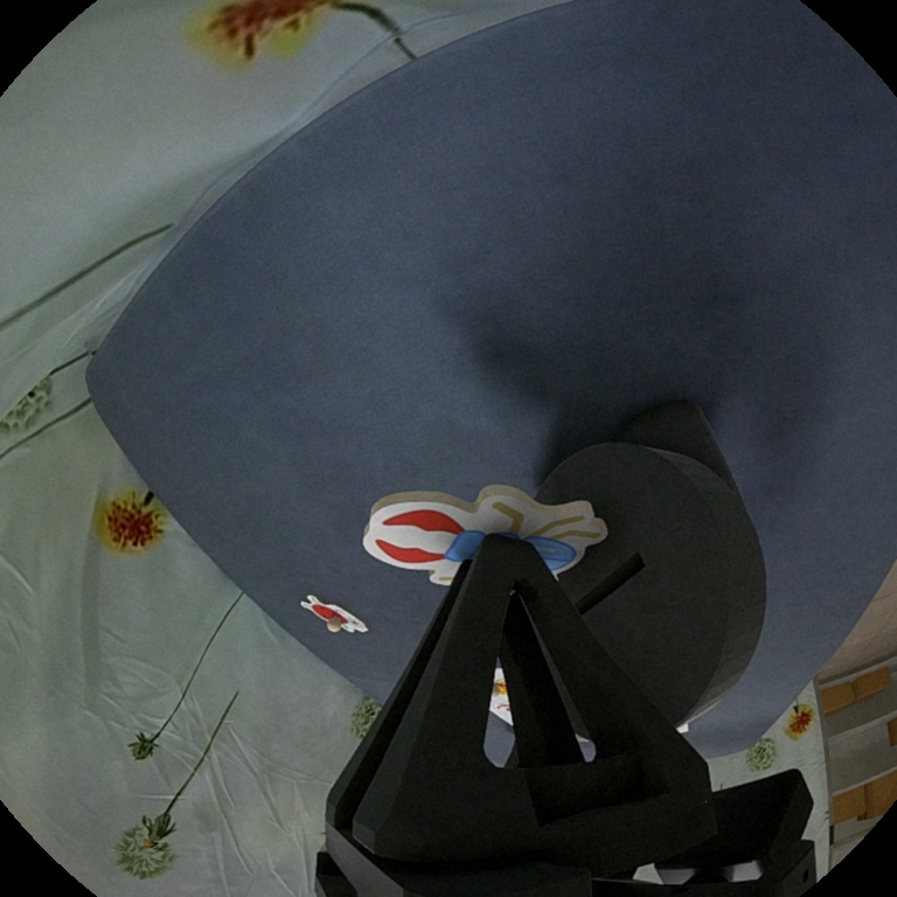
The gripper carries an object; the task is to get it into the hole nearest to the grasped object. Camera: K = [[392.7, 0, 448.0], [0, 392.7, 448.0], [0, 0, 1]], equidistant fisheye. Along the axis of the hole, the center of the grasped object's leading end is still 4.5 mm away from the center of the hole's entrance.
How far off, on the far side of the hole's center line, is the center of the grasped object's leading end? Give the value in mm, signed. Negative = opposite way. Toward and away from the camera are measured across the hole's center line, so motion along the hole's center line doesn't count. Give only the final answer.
0.8
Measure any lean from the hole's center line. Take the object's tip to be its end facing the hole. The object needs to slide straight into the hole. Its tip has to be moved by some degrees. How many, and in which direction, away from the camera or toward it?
3 degrees, away from the camera.
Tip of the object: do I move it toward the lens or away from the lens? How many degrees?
Away from the lens, 3°
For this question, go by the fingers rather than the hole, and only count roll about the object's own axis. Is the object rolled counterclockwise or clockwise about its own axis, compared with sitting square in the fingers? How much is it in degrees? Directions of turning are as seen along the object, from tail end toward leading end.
0°
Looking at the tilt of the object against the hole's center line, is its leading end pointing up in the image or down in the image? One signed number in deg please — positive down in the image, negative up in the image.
8
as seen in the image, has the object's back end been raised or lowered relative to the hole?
it's been raised.
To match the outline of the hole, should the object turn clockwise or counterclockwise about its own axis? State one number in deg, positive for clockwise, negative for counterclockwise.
-1
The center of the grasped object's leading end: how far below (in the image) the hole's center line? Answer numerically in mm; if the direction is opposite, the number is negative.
-13.8
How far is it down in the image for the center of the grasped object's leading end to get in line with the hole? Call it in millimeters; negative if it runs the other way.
13.8
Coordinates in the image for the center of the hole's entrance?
[591, 599]
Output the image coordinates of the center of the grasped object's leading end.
[577, 557]
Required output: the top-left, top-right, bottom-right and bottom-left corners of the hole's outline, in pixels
[549, 622], [638, 550], [645, 566], [553, 635]
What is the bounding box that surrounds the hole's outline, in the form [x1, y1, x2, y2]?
[549, 550, 645, 635]
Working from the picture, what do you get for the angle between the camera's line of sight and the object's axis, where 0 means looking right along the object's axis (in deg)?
53
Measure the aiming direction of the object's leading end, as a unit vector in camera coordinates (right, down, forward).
[0.94, 0.23, 0.26]
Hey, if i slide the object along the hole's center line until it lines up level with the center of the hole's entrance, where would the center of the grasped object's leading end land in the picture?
[587, 557]
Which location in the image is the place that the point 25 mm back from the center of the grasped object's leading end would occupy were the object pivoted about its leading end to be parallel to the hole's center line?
[511, 559]
